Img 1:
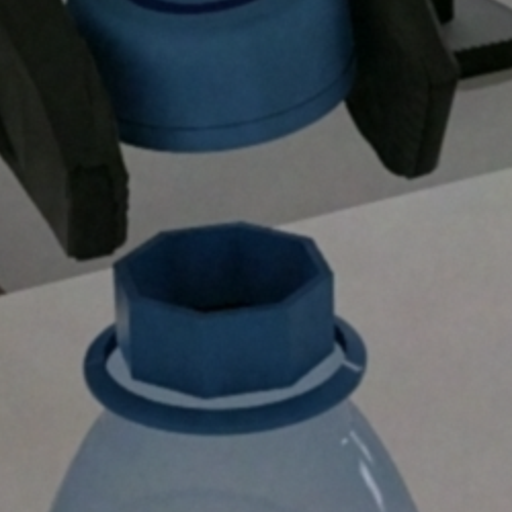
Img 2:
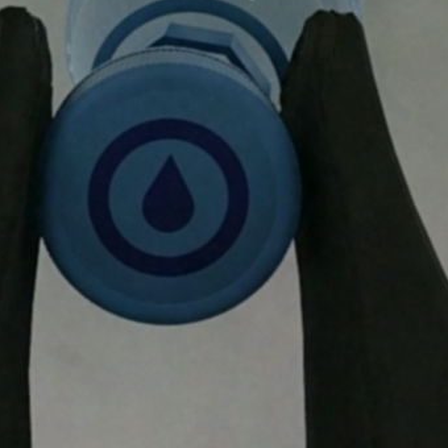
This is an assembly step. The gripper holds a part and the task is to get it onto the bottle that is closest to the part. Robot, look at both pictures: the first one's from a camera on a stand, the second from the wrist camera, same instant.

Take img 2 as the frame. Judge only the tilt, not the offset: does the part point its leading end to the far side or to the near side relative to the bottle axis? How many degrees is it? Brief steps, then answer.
Leading end at [167, 170]
10 mm back along its center line: [168, 190]
If it were straight, that would be at [157, 198]
The difference has a component of 10.3 px to the near side
At about 8.21 px/mm, that's 10.3 / 8.21 = 1.3 mm
Its back end leans asin(1.3 / 10) = 7° that way, so its leading end points to the far side
Final answer: 7° to the far side

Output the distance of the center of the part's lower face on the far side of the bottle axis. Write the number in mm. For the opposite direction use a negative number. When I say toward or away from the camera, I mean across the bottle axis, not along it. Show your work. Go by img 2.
Img 2: leading end at [167, 170], bottle at [184, 118]
Img 1: leading end at [216, 82], bottle at [223, 268]
Let g be the gap along the axis, d the offset away from img 2's camera, and s the offset to the right in img 2
s ≈ 0.0 mm
In img 2 it looks 6.8 mm out along the axis: 0.29 g + 0.96 d = 6.8
In img 1 it looks 20.6 mm out along the axis: 0.9 g + 0.43 d - 0.02 s = 20.6
Solving: g = 22.8 mm, d = 0.2 mm
Final answer: 0.2

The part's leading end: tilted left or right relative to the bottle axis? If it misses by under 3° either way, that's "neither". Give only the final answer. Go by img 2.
Left
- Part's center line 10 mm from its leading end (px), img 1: [207, 2]
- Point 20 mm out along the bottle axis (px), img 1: [217, 105]
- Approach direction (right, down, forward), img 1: [0.02, 0.95, 0.31]
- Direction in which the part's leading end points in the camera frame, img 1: [0.09, 0.90, 0.44]
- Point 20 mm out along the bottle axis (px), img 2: [169, 161]
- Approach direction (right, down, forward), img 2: [0.09, -0.17, 0.98]
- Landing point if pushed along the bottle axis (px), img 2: [183, 120]
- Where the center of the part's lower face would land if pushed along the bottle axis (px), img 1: [223, 267]
